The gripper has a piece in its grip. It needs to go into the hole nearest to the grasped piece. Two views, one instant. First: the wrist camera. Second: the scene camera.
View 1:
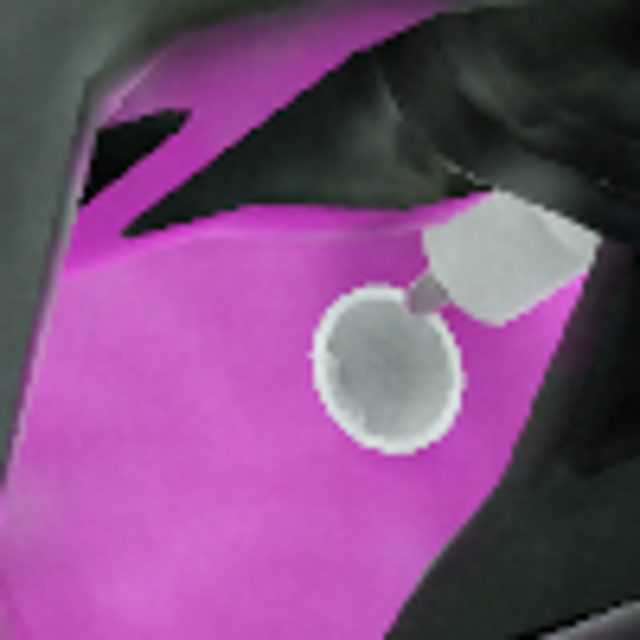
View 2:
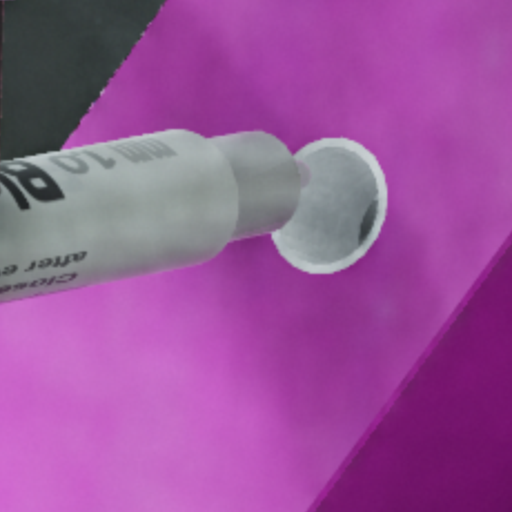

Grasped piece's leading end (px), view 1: (410, 307)
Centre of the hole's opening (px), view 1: (389, 368)
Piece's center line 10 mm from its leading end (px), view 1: (504, 242)
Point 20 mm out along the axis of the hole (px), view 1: (530, 301)
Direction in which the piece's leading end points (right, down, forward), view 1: [-0.73, 0.48, 0.48]
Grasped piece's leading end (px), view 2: (305, 173)
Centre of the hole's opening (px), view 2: (327, 205)
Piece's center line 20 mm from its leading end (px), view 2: (168, 199)
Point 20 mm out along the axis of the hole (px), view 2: (208, 162)
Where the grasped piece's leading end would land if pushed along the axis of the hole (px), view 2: (368, 197)
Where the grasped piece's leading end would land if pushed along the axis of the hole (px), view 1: (339, 343)

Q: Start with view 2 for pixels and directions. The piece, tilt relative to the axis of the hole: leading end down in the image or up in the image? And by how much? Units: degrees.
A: 18 deg up

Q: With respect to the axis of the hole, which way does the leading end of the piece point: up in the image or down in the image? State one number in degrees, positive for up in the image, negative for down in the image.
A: +18

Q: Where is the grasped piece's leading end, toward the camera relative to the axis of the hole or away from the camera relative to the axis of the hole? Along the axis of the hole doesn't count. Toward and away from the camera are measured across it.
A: Toward

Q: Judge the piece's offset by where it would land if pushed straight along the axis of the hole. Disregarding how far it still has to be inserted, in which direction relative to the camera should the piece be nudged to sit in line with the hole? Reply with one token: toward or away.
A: away
